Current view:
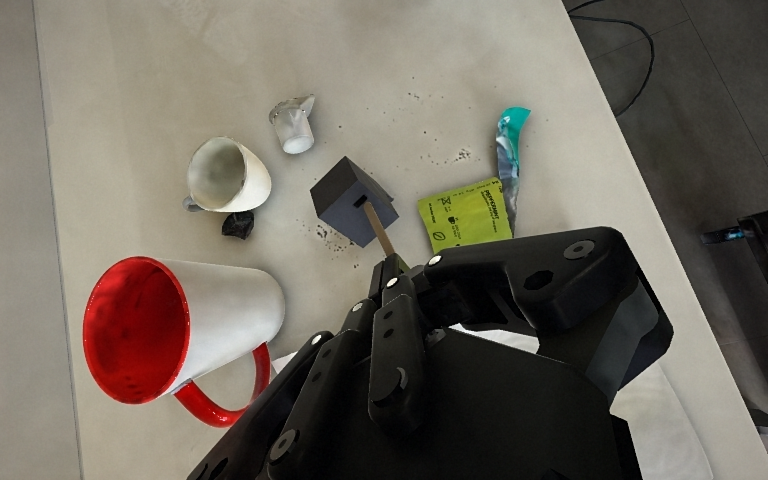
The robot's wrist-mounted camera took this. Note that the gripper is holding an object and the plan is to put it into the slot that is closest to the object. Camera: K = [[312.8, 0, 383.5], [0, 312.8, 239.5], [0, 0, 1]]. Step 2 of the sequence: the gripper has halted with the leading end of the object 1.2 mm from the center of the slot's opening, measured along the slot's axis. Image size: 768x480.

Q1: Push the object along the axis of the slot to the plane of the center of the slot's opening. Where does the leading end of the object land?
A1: [365, 202]
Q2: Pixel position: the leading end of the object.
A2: [365, 203]
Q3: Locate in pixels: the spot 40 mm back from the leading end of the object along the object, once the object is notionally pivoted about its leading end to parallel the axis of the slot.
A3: [386, 244]
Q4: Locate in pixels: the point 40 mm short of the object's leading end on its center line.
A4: [389, 251]
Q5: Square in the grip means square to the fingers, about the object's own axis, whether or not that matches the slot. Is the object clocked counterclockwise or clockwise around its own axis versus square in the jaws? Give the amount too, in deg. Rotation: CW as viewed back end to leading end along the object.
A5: Unclear from this view: somewhere between 11 degrees clockwise and 19 degrees counterclockwise. A closer look or another angle would help.
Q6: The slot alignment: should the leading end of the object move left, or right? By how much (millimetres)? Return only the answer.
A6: Left, 2 mm
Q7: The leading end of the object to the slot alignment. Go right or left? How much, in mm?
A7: Left, 2 mm
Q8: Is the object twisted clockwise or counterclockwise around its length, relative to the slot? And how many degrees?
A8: Unclear from this view: probably between 0 degrees and 30 degrees counterclockwise. A closer look or another angle would help.
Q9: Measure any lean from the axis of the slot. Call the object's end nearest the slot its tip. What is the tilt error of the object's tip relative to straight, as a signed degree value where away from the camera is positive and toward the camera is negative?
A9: -10°
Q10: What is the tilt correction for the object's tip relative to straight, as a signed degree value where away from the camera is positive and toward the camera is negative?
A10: +10°
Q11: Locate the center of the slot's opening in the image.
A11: [360, 201]
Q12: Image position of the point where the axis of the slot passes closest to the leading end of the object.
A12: [361, 202]
